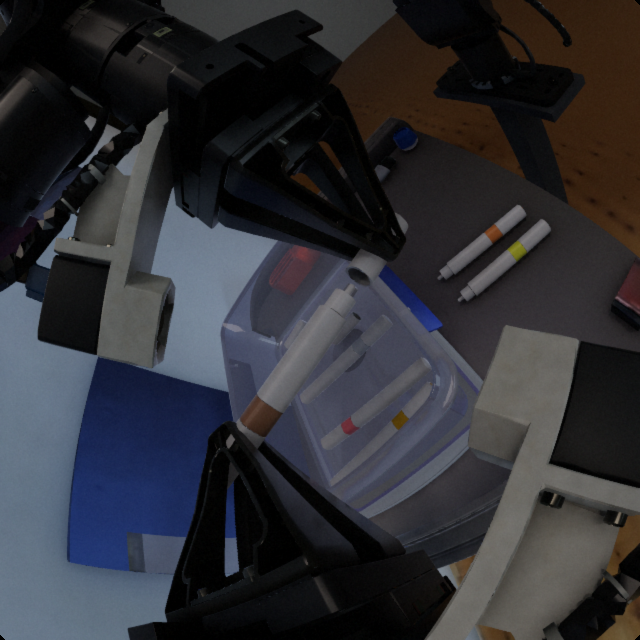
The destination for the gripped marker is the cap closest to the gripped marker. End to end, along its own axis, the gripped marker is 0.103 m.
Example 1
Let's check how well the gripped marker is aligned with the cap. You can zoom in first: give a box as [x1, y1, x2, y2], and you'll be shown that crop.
[250, 220, 390, 360]
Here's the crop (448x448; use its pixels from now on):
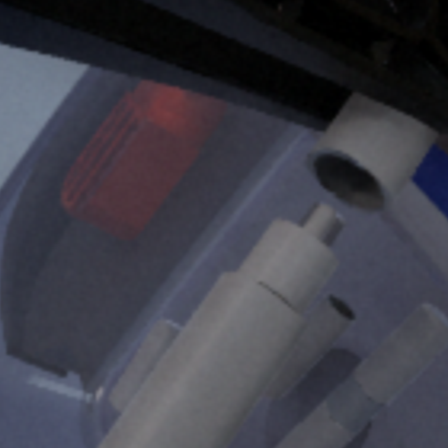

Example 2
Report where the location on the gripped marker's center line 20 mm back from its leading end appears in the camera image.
(246, 328)

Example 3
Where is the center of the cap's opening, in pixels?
(348, 182)

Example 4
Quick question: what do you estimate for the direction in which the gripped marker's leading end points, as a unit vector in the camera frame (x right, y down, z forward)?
[0.57, -0.80, 0.18]

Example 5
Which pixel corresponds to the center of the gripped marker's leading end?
(331, 207)

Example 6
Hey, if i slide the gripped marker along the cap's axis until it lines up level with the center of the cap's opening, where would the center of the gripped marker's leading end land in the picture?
(348, 182)

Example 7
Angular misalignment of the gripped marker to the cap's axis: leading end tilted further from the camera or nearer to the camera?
Nearer

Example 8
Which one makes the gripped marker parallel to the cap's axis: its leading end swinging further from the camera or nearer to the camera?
Further
